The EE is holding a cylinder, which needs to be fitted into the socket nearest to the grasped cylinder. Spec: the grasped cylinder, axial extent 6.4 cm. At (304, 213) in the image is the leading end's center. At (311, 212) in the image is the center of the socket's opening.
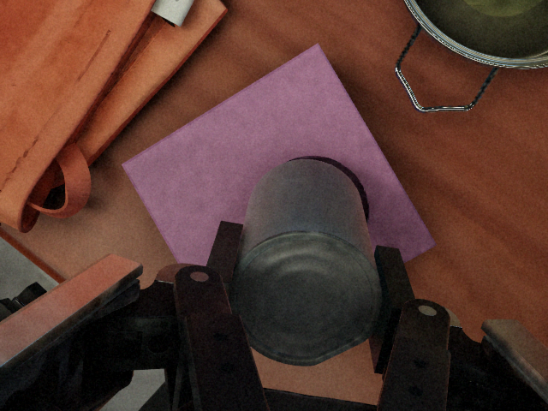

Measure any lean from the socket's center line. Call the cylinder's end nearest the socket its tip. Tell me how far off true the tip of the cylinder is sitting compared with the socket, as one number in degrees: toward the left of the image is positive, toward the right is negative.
4°
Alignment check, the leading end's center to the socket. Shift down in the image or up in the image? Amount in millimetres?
down, 0.2 mm
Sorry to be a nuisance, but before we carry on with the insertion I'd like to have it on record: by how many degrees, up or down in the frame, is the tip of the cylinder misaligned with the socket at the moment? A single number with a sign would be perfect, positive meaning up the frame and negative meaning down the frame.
+20°
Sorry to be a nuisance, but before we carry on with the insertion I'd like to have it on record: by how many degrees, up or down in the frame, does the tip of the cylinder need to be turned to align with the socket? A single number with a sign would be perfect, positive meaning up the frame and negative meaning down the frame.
-20°
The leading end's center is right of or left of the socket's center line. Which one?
left
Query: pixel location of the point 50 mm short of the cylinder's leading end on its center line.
(304, 278)
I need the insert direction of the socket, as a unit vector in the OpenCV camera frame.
[0.12, -0.04, 0.99]
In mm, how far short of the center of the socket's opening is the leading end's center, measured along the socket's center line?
Hard to tell from nearly end-on: about 0 to 14 mm. A side view would help.
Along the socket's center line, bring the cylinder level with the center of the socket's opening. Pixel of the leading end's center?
(306, 212)
